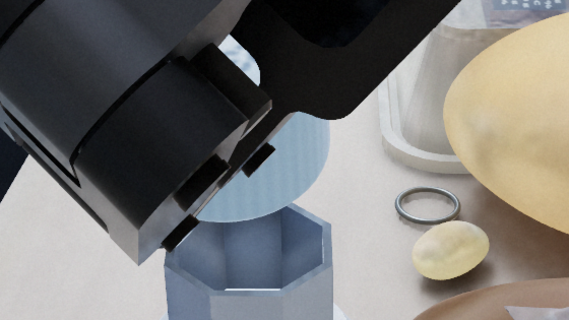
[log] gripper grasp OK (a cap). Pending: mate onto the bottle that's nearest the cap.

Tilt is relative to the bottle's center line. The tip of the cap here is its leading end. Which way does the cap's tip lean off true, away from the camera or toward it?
Away
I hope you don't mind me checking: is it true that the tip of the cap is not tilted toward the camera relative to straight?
Yes
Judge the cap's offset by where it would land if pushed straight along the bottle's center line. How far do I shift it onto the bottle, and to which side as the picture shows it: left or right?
2.8 mm to the right
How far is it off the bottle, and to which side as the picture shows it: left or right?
2.8 mm to the left
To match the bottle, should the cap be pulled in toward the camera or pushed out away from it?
Pulled in
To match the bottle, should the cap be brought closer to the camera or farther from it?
Closer
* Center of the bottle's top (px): [248, 244]
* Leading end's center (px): [226, 145]
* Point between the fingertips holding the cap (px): [212, 104]
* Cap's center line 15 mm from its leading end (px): [221, 80]
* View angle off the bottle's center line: 54°
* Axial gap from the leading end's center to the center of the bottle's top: 11.2 mm
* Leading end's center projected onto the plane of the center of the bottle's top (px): [229, 201]
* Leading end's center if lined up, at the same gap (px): [245, 186]
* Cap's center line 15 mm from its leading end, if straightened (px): [222, 65]
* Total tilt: 15°
